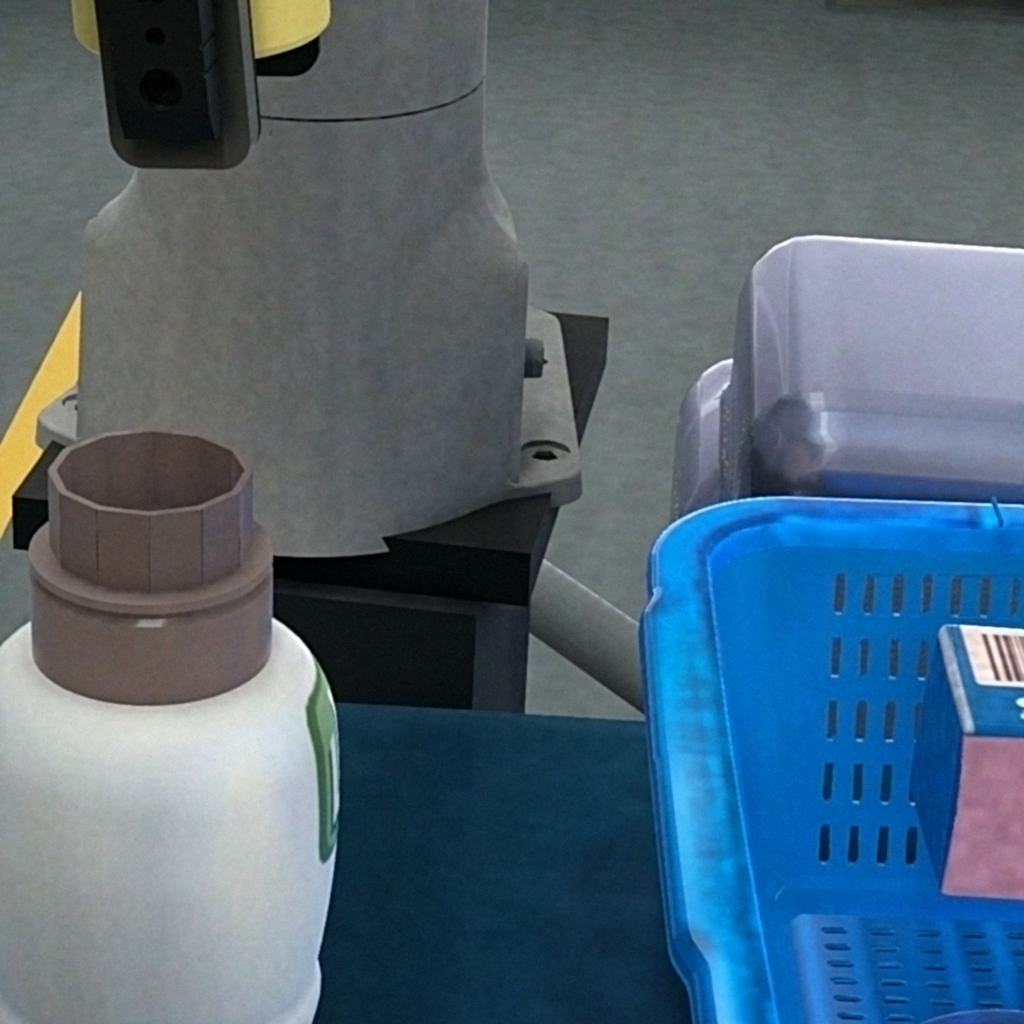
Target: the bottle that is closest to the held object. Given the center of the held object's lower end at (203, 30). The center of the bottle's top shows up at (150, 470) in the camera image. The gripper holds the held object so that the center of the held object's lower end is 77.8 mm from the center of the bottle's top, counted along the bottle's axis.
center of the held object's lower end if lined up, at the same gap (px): (146, 25)
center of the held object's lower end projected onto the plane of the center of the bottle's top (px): (204, 475)
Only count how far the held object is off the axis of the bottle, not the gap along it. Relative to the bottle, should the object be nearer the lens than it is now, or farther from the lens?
Farther
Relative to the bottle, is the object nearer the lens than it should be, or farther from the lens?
Nearer
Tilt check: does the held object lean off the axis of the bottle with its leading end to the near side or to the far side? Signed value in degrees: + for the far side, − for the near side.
-1
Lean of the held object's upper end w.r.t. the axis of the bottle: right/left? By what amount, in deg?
left, 4°
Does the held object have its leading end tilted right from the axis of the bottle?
yes
